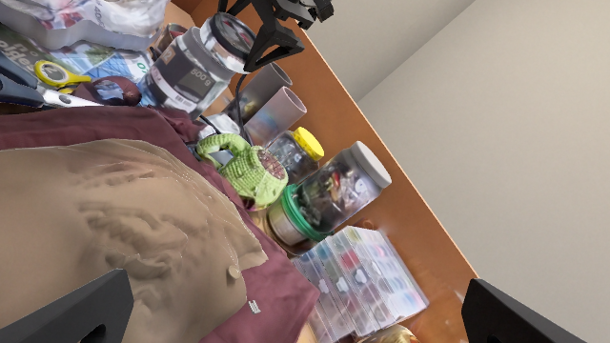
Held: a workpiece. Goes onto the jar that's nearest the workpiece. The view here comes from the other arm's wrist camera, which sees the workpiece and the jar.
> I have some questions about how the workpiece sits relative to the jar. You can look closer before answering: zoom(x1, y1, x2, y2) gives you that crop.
zoom(140, 0, 270, 130)
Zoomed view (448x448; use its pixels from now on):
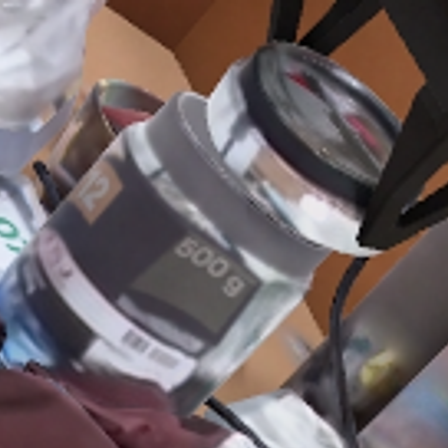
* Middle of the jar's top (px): [260, 170]
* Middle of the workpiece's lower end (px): [304, 172]
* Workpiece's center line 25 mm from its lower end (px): [340, 124]
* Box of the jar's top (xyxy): [173, 89, 338, 248]
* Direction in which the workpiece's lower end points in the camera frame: [-0.66, 0.54, 0.53]
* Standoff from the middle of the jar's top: 13.4 mm
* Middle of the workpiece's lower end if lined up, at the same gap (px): [282, 145]
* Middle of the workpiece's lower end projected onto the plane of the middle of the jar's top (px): [282, 196]

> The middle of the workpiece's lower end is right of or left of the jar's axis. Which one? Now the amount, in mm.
Right, 12.4 mm

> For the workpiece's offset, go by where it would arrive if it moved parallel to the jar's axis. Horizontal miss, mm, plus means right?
12.4 mm

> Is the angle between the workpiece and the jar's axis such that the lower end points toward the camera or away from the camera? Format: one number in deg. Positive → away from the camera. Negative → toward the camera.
13

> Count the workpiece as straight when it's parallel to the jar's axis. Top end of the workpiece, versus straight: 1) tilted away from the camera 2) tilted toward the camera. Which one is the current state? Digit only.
2

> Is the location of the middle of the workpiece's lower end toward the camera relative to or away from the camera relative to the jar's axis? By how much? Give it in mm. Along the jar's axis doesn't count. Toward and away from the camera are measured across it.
Hard to tell from this view: somewhere between 19.0 mm toward and 1.0 mm away. I'd look again from closer, or from another side.

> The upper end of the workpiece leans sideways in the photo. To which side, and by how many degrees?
Left, 5°
